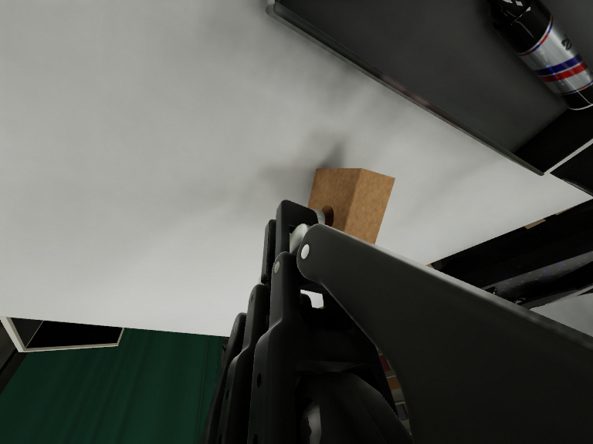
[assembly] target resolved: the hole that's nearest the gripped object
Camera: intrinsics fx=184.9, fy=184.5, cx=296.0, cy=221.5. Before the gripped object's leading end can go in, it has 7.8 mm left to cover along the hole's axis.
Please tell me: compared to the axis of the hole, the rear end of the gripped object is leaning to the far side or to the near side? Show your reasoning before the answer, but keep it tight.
If it were straight, the gripped object would be seen about 61° from end-on
It's seen about 49° from end-on
Its rear end leans 61 - 49 = 12° to the near side, so its leading end points to the far side
Answer: Near side
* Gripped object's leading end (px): (317, 220)
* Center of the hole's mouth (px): (325, 219)
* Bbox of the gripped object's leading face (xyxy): [310, 209, 325, 231]
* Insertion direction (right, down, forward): [0.92, 0.12, 0.38]
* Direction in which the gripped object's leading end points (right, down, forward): [0.82, 0.09, 0.57]
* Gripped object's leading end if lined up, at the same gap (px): (315, 217)
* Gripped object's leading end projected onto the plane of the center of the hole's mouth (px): (328, 222)
